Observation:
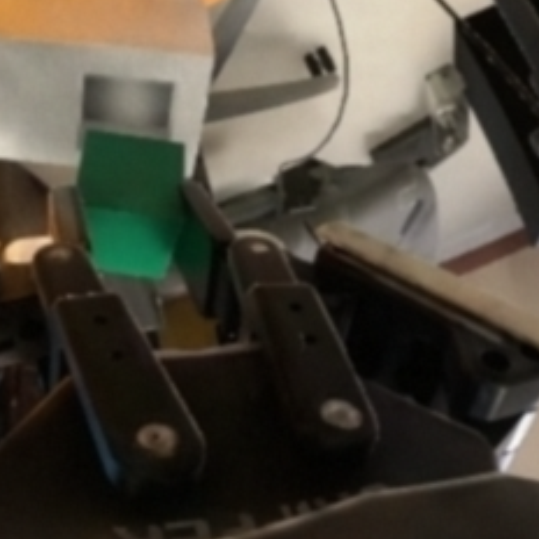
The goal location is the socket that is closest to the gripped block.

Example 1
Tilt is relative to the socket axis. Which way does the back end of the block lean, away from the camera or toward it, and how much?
Away from the camera, 6.5 degrees.

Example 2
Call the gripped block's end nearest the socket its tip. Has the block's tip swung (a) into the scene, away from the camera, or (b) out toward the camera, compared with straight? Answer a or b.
b

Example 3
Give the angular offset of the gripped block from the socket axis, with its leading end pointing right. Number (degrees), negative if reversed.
0.9

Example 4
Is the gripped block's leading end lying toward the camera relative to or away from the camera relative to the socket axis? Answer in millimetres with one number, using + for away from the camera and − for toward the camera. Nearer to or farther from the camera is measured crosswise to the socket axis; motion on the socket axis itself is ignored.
8.8

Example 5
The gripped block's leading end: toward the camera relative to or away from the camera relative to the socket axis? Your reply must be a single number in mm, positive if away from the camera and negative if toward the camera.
8.8

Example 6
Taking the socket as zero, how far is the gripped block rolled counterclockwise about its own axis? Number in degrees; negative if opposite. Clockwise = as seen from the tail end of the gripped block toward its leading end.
-3.0

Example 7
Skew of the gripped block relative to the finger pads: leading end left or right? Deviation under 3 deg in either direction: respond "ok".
Right

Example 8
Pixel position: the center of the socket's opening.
[125, 118]

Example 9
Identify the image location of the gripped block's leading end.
[129, 168]

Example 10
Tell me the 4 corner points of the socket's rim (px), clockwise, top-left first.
[79, 72], [180, 82], [168, 159], [75, 150]

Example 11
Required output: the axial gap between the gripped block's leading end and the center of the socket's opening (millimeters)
13.9 mm

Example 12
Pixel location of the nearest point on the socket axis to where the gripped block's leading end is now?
[123, 145]

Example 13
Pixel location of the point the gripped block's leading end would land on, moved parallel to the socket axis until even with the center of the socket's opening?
[131, 140]
